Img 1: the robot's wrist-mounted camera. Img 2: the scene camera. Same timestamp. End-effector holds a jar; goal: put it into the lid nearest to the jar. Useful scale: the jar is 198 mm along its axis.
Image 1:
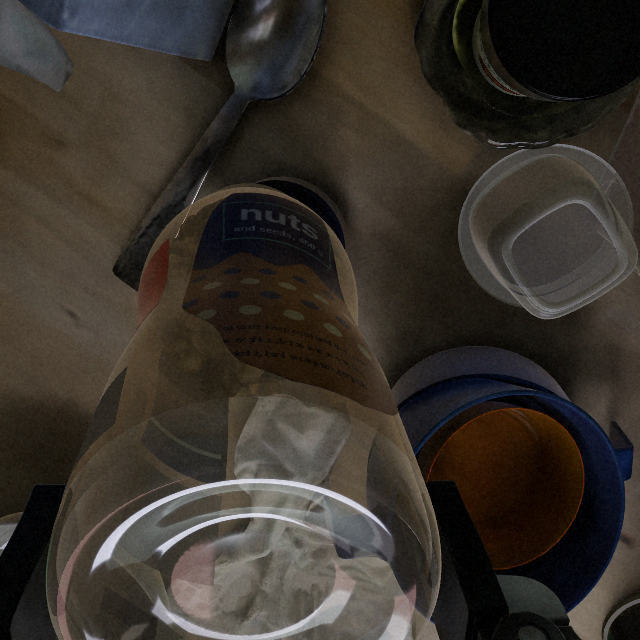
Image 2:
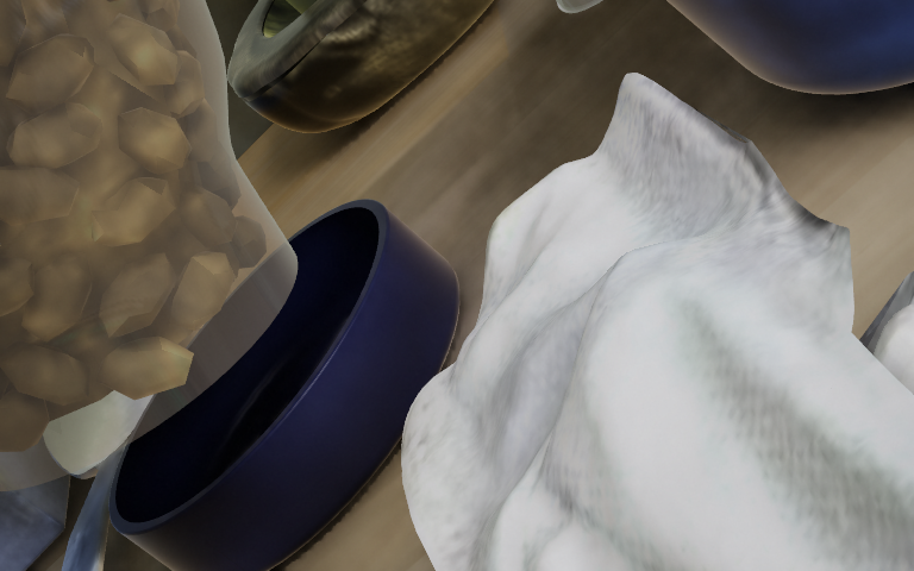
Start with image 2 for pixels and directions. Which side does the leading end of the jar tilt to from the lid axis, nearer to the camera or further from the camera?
further

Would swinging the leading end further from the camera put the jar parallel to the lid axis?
no

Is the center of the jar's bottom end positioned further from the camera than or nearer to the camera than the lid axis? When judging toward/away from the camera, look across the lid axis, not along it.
further

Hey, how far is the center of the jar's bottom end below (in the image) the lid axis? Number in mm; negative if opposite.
11

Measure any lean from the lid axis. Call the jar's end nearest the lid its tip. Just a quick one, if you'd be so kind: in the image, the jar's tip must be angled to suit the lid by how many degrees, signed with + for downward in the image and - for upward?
-15°

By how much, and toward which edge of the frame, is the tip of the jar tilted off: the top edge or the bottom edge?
15° toward the bottom edge
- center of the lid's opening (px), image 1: [278, 248]
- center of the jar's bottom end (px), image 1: [249, 247]
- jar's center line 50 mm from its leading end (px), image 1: [249, 289]
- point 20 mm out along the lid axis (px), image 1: [268, 258]
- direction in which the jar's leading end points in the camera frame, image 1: [-0.10, -0.44, 0.89]
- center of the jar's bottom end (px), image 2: [131, 360]
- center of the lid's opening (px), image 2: [244, 359]
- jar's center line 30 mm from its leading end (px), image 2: [19, 206]
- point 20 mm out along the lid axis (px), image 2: [147, 282]
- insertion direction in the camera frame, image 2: [0.71, 0.61, 0.35]
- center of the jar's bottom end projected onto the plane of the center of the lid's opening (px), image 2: [198, 411]
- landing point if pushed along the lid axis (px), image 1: [257, 240]

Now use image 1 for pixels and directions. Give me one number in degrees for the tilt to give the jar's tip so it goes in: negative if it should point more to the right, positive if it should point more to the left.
-14°
